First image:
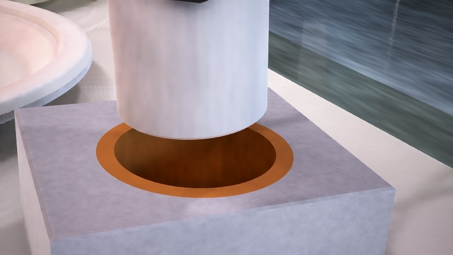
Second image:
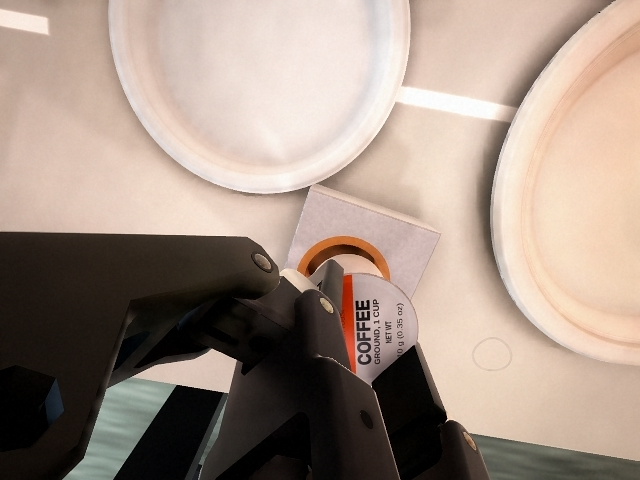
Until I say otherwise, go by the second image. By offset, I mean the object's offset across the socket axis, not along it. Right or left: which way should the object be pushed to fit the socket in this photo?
It should be pushed to the left.
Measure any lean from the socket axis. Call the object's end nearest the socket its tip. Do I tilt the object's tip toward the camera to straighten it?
Yes.
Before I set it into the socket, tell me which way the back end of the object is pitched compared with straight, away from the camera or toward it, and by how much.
Toward the camera by 4°
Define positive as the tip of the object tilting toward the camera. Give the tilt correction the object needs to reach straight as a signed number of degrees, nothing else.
4
